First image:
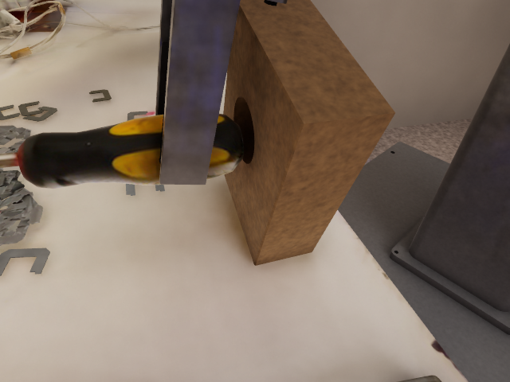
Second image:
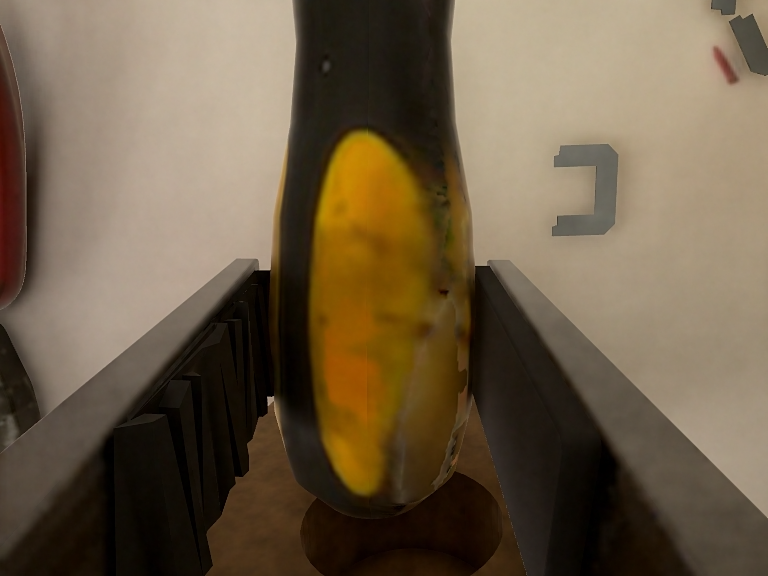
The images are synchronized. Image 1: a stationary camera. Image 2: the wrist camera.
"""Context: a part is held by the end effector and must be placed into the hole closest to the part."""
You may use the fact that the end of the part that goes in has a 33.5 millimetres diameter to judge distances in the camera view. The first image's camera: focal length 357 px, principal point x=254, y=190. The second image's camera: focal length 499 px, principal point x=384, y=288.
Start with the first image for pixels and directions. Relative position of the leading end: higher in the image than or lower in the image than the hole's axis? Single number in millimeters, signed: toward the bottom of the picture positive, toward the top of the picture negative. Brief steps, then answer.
Leading end at x=241, y=142, hole at x=243, y=130
Gap along the axis ≈ 2.4 mm
Pushed straight in, it lands at x=245, y=141
Its miss has a component of 11.3 px toward the bottom of the picture
Scale that way ≈ 1.99 px/mm
Offset = 11.3 / 1.99 = 5.7 mm
Answer: 5.7
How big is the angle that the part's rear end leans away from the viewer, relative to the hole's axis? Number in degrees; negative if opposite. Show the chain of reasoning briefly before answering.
If it were straight, the part would be seen about 74° from end-on
It's seen about 79° from end-on
Its rear end leans 79 - 74 = 5° away from the viewer, so its leading end points toward the viewer
Answer: 5
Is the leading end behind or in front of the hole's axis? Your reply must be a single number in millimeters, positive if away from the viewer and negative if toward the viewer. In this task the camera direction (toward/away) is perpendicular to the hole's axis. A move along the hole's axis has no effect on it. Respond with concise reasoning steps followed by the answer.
The first image: leading end at x=241, y=142, hole at x=243, y=130
The second image: leading end at x=372, y=493, hole at x=401, y=516
Let g be the gap along the axis, d the offset away from the first image's camera, and s the offset downward in the first image
s ≈ 5.7 mm
In the first image it looks 1.7 mm out along the axis: 0.96 g + 0.28 d = 1.7
In the second image it looks -4.8 mm across the axis (right is positive): 0.85 d - 0.52 s = -4.8
Solving: g = 2.4 mm, d = -2.2 mm
Answer: -2.2
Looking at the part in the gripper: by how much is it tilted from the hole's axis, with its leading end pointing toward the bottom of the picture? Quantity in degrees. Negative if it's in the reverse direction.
2
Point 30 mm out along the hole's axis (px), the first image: x=184, y=137
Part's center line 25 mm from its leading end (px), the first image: x=191, y=147
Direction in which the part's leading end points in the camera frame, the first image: [0.97, -0.13, 0.22]
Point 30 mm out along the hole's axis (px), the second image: x=389, y=349
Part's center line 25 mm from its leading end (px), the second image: x=374, y=358
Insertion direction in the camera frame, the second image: [0.07, 0.98, 0.18]
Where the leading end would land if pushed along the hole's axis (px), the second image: x=373, y=505
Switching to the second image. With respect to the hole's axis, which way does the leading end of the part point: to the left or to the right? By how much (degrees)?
Left, 5°
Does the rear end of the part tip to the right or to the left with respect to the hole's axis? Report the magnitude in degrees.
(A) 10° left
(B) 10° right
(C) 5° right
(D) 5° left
C
